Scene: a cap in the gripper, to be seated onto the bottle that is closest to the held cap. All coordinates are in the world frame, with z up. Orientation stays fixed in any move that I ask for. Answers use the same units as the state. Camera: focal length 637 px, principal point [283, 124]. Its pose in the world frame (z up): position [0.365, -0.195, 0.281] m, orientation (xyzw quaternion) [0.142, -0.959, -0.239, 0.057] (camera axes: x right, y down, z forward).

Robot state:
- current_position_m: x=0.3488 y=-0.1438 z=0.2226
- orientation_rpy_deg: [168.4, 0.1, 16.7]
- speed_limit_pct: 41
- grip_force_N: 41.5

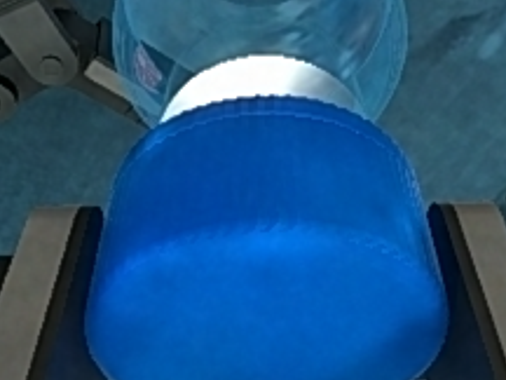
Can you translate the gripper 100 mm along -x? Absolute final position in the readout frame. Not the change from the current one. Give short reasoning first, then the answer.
Now at x=0.3488 y=-0.1438 z=0.2226
Move by x=-0.1000 y=0.0000 z=0.0000
x: 0.3488 - 0.1000 = 0.2488
y: -0.1438 + 0.0000 = -0.1438
z: 0.2226 + 0.0000 = 0.2226
Answer: x=0.2488 y=-0.1438 z=0.2226

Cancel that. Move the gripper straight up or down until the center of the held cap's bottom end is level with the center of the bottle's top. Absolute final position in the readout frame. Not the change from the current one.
x=0.3488 y=-0.1438 z=0.2081
